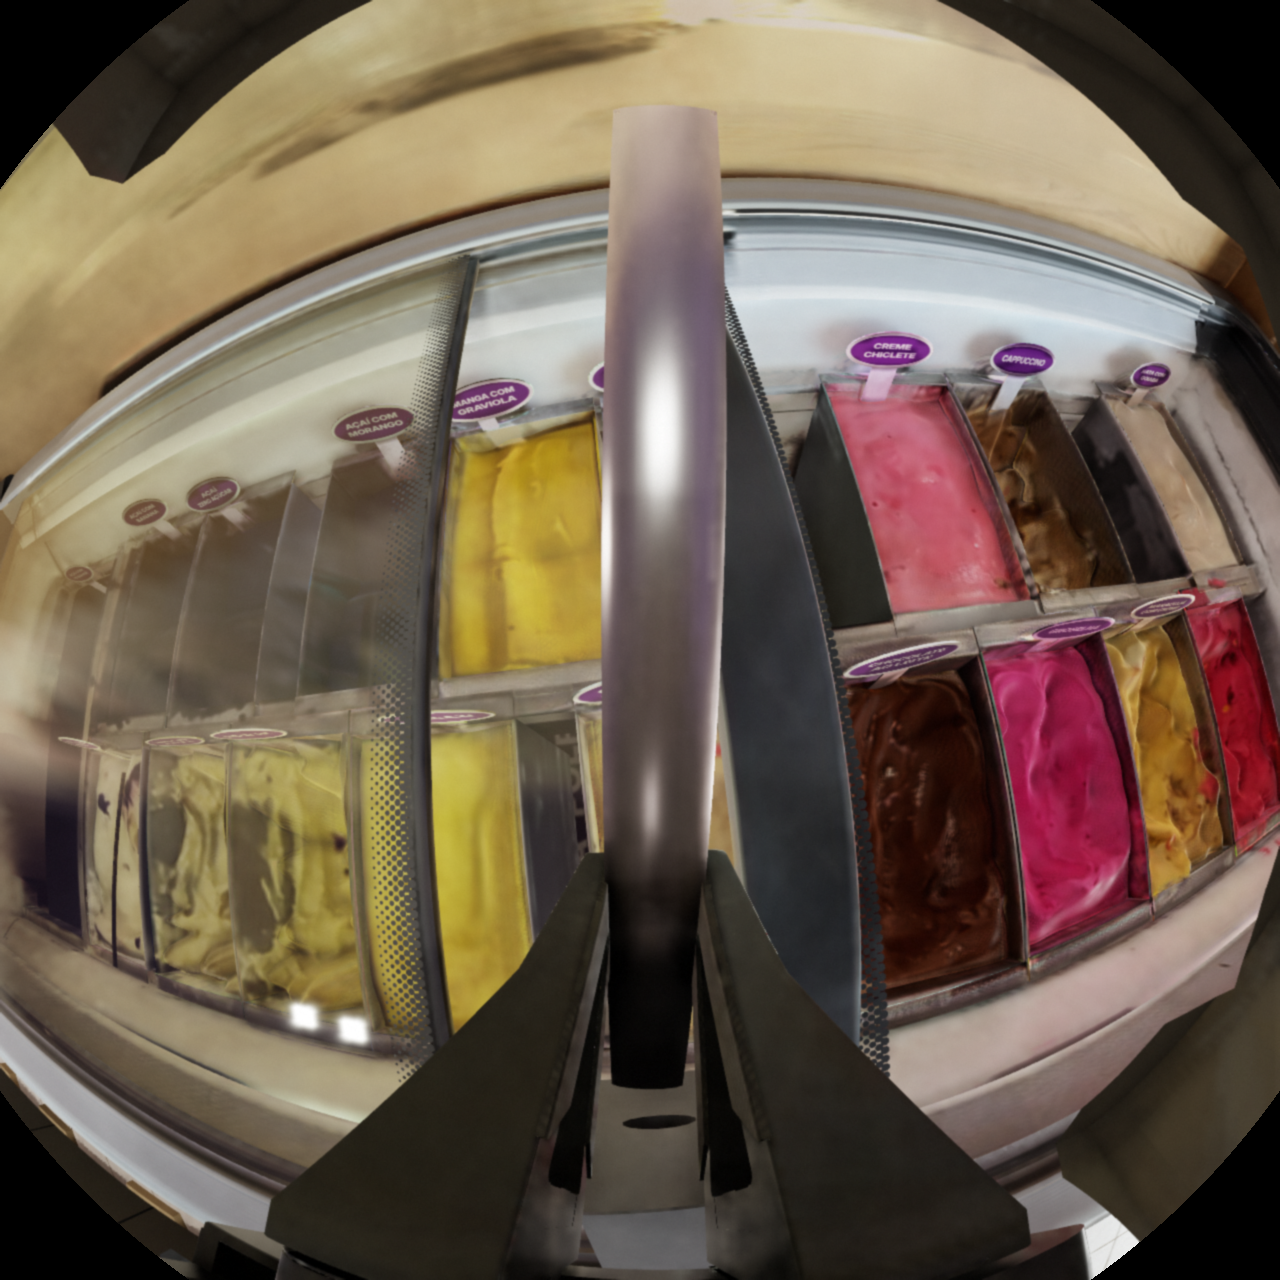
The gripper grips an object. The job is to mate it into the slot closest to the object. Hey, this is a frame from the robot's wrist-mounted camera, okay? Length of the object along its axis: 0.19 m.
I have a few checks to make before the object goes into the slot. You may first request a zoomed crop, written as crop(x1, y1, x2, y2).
crop(510, 840, 880, 1210)
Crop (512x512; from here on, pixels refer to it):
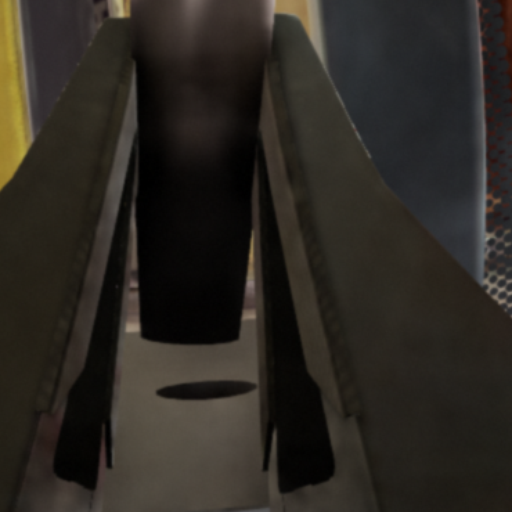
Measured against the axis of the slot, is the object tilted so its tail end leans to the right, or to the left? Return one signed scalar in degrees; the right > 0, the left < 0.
7
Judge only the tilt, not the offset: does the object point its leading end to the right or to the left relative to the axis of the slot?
left
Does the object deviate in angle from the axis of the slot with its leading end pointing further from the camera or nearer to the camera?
further
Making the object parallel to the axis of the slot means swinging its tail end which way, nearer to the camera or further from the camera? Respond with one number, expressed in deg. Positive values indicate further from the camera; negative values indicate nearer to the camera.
18
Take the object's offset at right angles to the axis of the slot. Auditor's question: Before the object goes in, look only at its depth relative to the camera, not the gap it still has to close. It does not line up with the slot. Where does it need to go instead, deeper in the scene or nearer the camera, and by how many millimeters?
Deeper in the scene, 5.4 mm
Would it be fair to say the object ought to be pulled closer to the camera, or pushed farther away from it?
pushed
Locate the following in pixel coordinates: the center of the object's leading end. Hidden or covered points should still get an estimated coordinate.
(189, 338)
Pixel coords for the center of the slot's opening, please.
(206, 390)
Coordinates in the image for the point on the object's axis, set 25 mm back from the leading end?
(193, 256)
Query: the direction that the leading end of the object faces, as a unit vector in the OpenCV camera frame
[-0.01, 0.98, 0.21]
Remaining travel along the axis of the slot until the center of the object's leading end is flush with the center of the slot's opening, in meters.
0.0201 m
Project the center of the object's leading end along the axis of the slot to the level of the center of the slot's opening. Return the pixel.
(205, 409)
